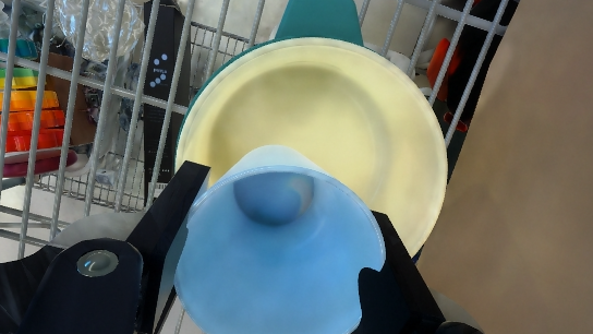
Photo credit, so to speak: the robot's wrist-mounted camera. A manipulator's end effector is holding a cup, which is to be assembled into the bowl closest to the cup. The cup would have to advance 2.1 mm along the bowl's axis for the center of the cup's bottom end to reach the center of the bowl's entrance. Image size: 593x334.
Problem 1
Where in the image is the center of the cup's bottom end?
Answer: [273, 186]
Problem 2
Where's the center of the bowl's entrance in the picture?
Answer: [311, 184]
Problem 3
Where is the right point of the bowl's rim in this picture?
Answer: [443, 149]
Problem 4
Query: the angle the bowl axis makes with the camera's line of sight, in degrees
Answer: 18
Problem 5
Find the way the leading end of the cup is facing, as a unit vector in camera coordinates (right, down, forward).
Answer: [-0.01, -0.22, 0.97]
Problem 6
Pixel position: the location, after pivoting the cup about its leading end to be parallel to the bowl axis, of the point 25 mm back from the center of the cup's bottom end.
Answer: [274, 206]
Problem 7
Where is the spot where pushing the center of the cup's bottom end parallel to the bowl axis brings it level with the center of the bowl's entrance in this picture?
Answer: [273, 185]
